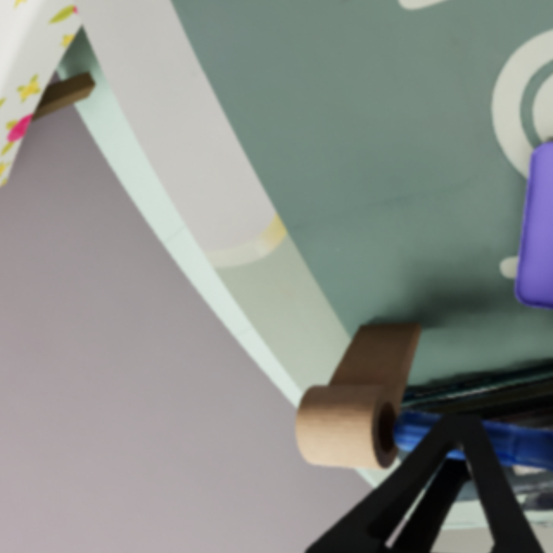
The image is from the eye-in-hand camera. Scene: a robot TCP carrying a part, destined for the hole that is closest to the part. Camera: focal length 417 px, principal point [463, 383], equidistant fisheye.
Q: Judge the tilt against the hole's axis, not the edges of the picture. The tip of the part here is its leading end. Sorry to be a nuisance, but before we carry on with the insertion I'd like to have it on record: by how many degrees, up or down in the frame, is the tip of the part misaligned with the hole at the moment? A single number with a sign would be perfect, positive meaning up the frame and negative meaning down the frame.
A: +6°
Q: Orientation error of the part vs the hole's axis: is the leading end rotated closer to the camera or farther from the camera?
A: farther
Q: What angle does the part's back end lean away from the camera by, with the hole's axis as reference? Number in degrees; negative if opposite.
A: -5
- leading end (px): [398, 428]
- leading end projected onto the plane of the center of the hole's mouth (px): [391, 428]
